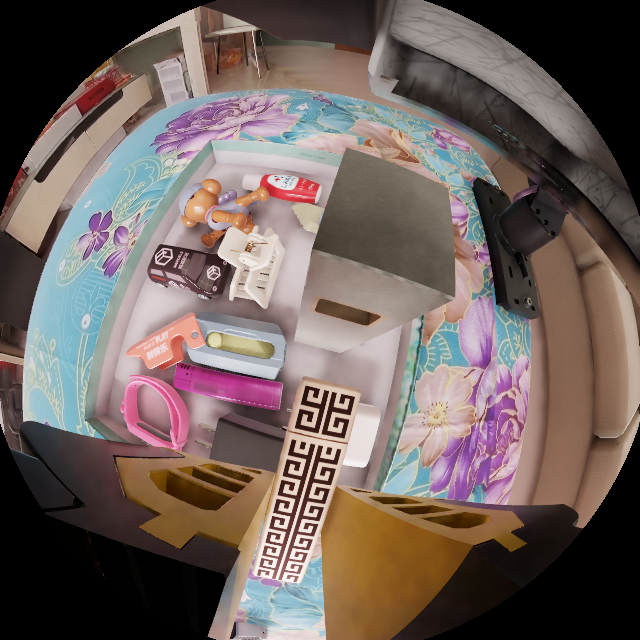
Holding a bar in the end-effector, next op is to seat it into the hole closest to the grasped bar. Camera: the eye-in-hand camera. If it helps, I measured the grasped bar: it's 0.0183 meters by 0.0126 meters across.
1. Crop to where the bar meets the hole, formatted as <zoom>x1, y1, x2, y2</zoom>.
<zoom>180, 260, 520, 600</zoom>
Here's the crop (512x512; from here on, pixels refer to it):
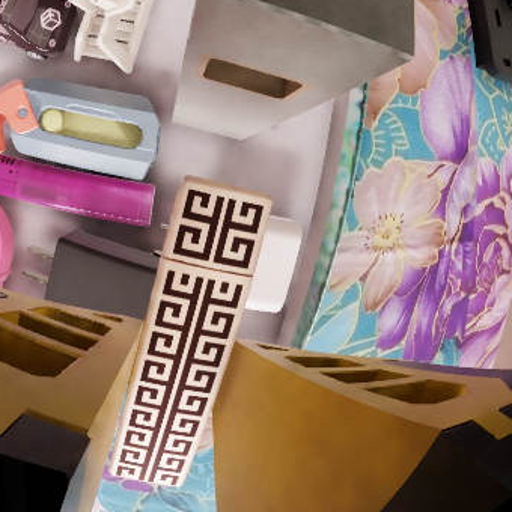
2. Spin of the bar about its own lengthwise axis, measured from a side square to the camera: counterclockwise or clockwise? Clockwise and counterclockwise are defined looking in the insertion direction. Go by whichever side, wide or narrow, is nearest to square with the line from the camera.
clockwise
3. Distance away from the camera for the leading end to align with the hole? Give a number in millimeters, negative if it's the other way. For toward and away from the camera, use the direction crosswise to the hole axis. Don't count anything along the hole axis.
3.8
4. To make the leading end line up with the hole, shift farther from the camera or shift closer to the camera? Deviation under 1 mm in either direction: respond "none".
farther
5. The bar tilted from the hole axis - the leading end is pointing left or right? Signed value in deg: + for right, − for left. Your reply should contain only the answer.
0.1
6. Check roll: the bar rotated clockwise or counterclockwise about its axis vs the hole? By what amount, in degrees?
counterclockwise, 2.7 degrees
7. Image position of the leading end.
[226, 183]
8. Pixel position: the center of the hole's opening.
[250, 80]
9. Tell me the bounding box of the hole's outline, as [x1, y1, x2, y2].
[201, 57, 305, 99]
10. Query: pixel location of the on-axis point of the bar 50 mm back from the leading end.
[171, 389]
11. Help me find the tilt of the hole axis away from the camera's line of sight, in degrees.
71.9 degrees
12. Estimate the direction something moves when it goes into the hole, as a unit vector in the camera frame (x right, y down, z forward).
[0.24, -0.94, 0.26]
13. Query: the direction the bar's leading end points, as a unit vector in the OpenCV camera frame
[0.24, -0.94, 0.25]
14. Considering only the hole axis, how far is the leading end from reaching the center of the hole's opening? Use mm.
23.8 mm
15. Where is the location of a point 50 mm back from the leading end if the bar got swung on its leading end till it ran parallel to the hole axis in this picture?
[171, 390]
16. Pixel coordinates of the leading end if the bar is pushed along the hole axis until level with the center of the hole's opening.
[251, 75]
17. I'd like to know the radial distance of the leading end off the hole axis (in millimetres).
3.8 mm
